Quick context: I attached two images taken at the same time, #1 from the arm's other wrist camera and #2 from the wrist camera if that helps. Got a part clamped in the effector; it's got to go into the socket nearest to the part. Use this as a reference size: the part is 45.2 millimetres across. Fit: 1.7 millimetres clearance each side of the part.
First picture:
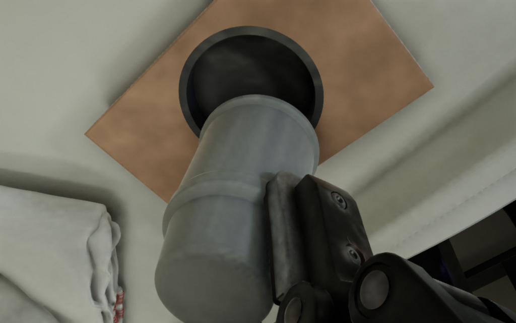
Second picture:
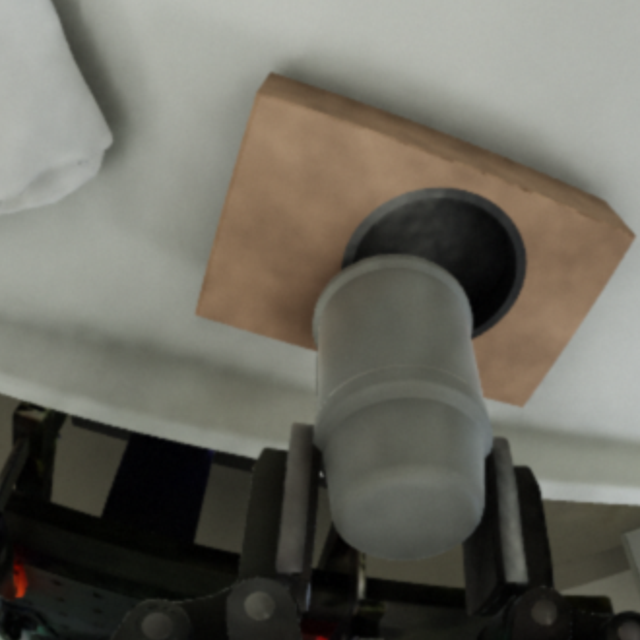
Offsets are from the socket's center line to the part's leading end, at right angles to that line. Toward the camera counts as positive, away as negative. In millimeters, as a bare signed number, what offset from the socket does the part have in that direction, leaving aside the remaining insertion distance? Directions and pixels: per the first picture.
-15
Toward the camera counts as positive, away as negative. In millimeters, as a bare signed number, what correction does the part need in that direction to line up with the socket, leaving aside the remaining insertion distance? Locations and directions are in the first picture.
15
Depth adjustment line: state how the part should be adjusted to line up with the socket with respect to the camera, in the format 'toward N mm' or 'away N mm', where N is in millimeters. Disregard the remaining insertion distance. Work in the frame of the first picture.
toward 15 mm
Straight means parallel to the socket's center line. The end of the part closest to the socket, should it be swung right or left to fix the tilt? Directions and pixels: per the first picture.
It should be swung left.
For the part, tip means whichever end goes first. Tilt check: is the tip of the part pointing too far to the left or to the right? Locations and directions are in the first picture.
right
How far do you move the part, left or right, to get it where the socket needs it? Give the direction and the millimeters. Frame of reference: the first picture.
7 mm left
